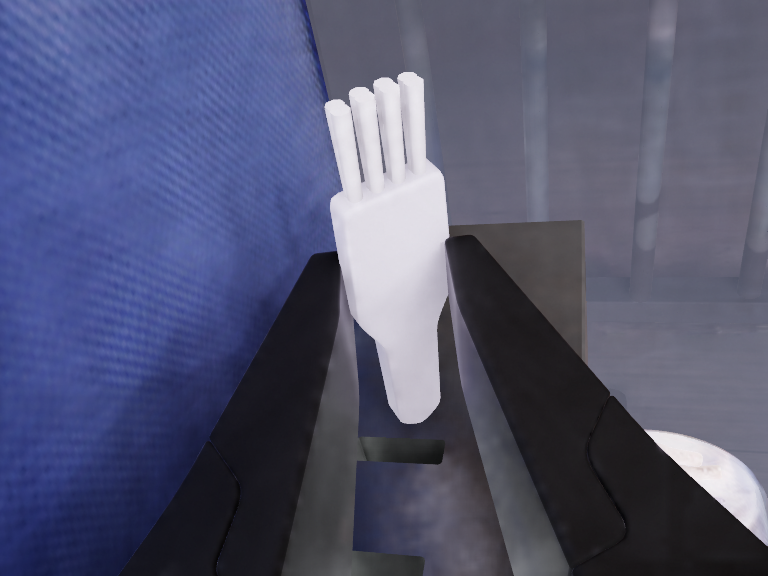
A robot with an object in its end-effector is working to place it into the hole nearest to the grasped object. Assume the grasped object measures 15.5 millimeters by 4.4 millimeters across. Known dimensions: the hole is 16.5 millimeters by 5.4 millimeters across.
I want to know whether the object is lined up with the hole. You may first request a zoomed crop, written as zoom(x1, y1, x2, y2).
zoom(210, 130, 610, 530)
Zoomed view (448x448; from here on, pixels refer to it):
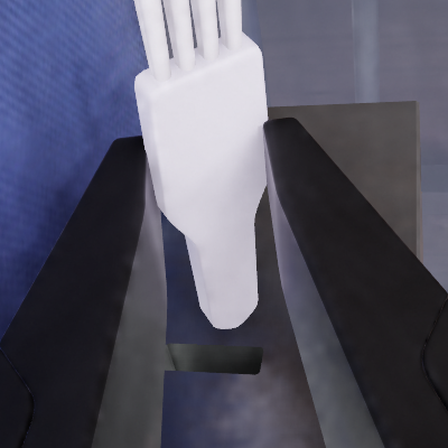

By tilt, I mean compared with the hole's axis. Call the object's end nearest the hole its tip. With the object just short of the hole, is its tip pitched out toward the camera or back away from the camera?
Back away from the camera

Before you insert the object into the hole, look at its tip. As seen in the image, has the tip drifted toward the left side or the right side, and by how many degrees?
The left side, 4 degrees

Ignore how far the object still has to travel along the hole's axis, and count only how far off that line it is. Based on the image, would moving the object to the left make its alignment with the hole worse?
No

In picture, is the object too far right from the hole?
Yes

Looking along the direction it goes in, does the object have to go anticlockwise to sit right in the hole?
No

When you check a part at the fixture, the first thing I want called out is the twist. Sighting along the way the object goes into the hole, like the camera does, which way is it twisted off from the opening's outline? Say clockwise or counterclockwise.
counterclockwise

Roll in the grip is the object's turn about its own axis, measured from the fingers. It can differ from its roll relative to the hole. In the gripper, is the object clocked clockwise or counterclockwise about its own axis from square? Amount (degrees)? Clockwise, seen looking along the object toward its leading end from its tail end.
26 degrees counterclockwise

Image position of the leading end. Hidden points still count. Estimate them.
[231, 318]

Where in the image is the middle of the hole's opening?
[211, 358]

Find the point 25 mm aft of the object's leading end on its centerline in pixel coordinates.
[216, 208]

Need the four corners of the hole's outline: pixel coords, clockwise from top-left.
[166, 343], [264, 347], [259, 375], [158, 369]

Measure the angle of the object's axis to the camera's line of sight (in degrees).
35

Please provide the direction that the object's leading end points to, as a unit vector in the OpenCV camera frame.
[0.11, 0.70, 0.71]

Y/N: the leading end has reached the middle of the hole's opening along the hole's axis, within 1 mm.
No

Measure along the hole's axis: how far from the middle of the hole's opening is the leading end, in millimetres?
9 mm

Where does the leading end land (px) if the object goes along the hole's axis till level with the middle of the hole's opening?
[240, 354]

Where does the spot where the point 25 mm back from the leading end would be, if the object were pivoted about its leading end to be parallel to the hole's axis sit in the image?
[200, 195]
